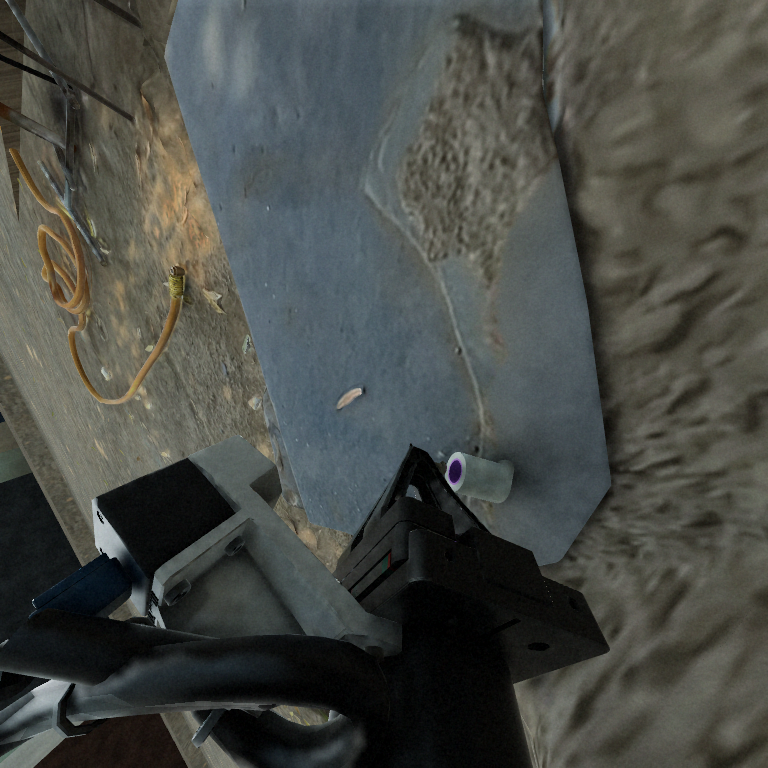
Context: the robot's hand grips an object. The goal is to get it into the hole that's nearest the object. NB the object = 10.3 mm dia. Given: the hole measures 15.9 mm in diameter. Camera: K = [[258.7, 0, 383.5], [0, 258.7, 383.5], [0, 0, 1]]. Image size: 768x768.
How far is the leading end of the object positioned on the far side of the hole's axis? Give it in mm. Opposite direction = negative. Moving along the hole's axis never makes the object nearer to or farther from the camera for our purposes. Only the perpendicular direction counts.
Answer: -3
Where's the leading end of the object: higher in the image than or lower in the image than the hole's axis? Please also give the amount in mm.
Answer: 0 mm
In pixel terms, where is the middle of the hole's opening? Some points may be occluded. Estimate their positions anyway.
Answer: (454, 471)
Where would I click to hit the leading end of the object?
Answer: (444, 469)
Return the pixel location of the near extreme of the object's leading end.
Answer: (447, 470)
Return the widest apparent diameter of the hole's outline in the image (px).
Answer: 23
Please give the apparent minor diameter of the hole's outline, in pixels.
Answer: 12
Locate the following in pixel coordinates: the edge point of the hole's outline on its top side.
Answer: (456, 460)
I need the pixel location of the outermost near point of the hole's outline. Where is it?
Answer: (460, 472)
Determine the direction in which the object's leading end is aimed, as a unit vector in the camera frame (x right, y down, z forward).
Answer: [0.94, 0.29, 0.20]
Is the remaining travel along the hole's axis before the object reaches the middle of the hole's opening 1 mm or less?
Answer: no
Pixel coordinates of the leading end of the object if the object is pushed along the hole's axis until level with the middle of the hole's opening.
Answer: (457, 472)
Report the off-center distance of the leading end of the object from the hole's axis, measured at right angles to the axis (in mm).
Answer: 3
